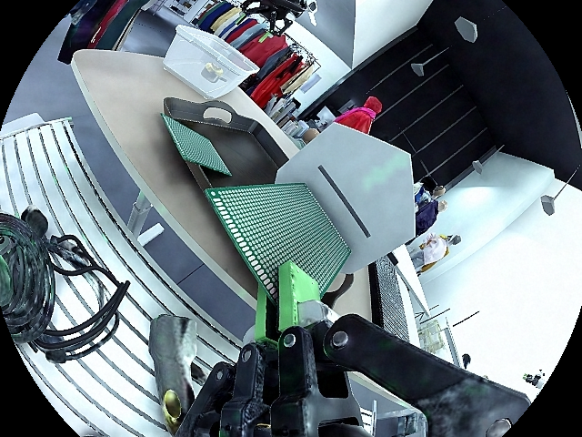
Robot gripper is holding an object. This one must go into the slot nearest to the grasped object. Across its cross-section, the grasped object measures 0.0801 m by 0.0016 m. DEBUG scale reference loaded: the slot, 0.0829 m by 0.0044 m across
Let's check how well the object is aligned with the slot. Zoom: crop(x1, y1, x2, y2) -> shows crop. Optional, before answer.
crop(240, 160, 420, 340)
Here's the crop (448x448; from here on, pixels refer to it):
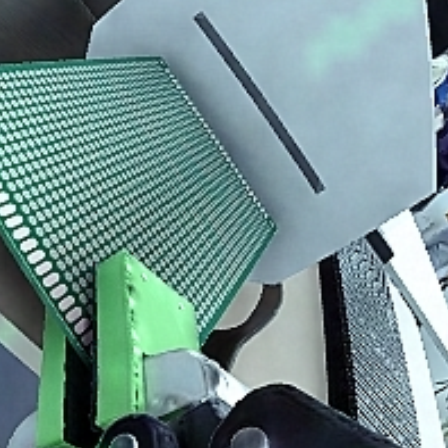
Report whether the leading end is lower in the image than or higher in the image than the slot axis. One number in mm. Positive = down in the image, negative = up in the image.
15.3
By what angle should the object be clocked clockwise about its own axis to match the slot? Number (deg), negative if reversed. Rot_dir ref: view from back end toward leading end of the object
0.7
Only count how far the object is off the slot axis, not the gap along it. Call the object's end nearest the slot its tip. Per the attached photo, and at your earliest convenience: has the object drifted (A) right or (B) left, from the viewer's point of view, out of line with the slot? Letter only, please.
B
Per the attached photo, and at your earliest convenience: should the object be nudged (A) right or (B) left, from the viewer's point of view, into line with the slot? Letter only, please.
A
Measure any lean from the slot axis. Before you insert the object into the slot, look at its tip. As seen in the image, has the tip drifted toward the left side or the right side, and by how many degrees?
The right side, 3.5 degrees
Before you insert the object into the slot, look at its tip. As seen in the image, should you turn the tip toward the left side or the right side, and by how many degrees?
The left side, 3.5 degrees
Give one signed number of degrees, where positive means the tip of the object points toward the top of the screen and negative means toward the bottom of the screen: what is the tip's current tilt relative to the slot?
-2.4
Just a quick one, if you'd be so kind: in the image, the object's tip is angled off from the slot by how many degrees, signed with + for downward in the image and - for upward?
+2.4°
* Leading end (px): (218, 141)
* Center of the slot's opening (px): (261, 102)
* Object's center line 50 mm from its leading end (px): (167, 170)
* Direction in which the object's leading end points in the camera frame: [0.46, -0.17, 0.87]
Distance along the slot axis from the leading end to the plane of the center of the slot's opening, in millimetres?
Hard to tell when looking along the axis: about 0 to 13 mm. A look from the side would help.
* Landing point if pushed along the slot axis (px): (222, 138)
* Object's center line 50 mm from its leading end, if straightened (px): (177, 178)
